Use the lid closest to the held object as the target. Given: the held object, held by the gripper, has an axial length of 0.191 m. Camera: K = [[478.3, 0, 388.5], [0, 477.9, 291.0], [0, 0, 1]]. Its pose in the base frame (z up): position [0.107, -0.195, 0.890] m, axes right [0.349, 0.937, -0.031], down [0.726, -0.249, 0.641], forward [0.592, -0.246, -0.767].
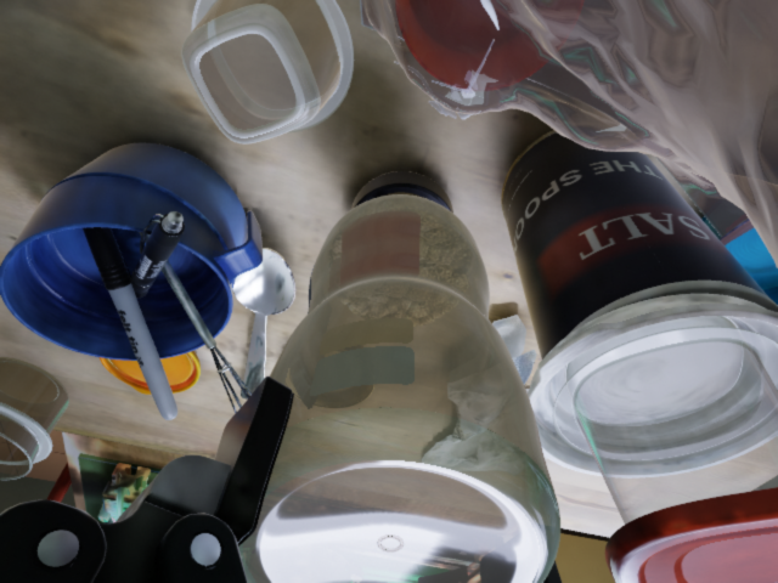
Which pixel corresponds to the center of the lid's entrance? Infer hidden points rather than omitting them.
(401, 231)
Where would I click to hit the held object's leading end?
(400, 239)
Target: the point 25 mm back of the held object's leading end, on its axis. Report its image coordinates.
(400, 258)
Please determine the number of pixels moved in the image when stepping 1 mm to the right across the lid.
1.7
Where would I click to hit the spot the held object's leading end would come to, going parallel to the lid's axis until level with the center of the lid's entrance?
(401, 227)
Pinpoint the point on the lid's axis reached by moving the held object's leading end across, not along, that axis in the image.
(401, 243)
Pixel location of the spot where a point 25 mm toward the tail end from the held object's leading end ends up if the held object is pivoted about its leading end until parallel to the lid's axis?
(400, 265)
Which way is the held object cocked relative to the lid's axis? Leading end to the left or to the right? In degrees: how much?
0.1 degrees left
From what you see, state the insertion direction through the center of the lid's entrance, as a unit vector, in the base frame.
[0.00, 0.00, -1.00]
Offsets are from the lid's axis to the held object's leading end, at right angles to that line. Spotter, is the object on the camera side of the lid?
Yes
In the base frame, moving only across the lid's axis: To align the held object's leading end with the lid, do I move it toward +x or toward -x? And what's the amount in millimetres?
3 mm +x
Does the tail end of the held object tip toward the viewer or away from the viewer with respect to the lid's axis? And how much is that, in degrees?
10.6 degrees toward
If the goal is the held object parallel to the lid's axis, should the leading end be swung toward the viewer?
yes
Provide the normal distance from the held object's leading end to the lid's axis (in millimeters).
3
